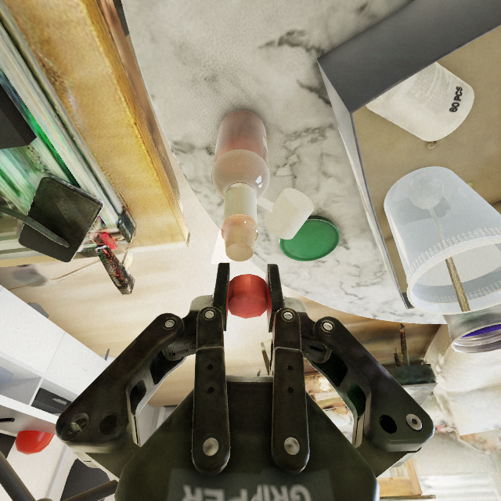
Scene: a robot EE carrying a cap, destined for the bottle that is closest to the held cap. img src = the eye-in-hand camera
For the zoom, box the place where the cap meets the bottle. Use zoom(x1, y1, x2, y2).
zoom(210, 220, 330, 340)
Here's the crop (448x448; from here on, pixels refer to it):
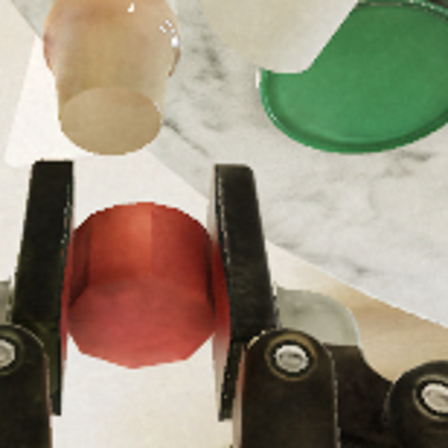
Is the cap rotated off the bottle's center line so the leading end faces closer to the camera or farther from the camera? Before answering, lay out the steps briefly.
If it were straight, the cap would be seen about 54° from end-on
It's seen about 51° from end-on
Its tail end leans 54 - 51 = 3° closer to the camera, so its leading end points farther from the camera
Final answer: Farther
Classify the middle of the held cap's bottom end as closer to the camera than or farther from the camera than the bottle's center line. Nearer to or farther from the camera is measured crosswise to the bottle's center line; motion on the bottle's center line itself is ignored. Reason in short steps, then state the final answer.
Leading end at (140, 251), bottle at (110, 122)
Gap along the axis ≈ 21.9 mm
Pushed straight on, it lands at (140, 151)
Its miss has a component of 28.9 px farther from the camera
Scale that way ≈ 3.8 px/mm
Offset = 28.9 / 3.8 = 7.6 mm
Final answer: Farther
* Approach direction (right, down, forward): [-0.01, -0.73, 0.69]
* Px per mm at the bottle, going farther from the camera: 3.9
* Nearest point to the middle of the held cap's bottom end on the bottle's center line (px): (108, 223)
